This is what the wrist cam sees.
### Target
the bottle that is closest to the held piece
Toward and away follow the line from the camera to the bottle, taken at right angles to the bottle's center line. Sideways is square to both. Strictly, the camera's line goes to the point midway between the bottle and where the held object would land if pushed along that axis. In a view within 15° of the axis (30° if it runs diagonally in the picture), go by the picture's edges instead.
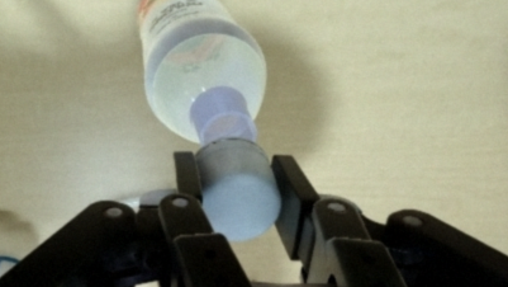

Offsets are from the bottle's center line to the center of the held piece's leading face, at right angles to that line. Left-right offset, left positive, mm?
5 mm
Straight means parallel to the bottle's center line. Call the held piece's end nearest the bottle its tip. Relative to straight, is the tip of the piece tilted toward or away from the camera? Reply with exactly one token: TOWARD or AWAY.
AWAY
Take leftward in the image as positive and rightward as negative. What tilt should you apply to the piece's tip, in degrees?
3°
